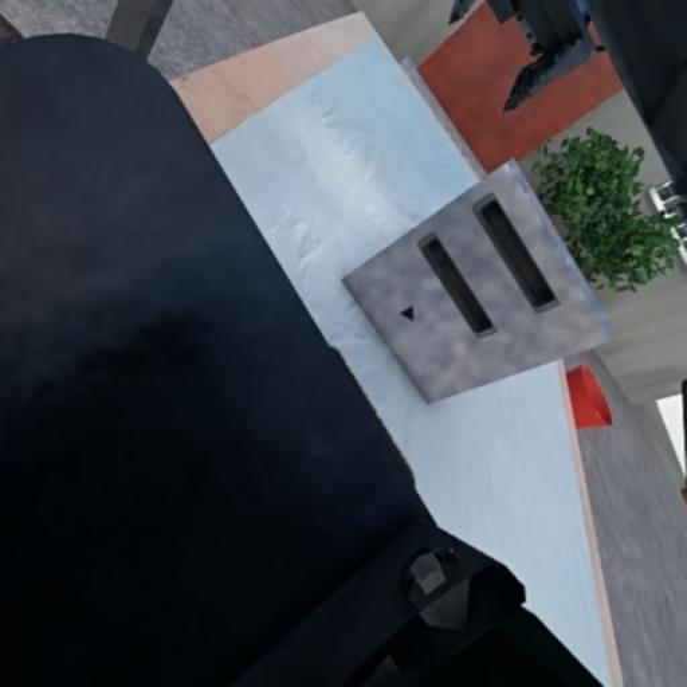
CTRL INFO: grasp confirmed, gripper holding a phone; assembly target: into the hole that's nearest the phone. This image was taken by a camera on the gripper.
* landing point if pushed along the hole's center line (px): (454, 287)

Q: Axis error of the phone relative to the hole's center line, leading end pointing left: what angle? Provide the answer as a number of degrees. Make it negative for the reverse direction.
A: +3

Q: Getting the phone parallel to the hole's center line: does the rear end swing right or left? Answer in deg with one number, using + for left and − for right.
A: +3
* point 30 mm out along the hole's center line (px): (447, 301)

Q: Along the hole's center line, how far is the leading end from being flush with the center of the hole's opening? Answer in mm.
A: Unclear from this far: probably 163 to 196 mm. A closer look would settle it.
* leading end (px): (369, 413)
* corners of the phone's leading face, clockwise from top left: (322, 352), (337, 343), (417, 474), (400, 480)
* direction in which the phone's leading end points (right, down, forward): [0.40, -0.30, 0.87]

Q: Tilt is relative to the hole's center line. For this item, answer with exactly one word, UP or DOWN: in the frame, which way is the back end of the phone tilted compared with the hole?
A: UP
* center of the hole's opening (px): (456, 287)
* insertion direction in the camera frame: [0.45, -0.45, 0.77]
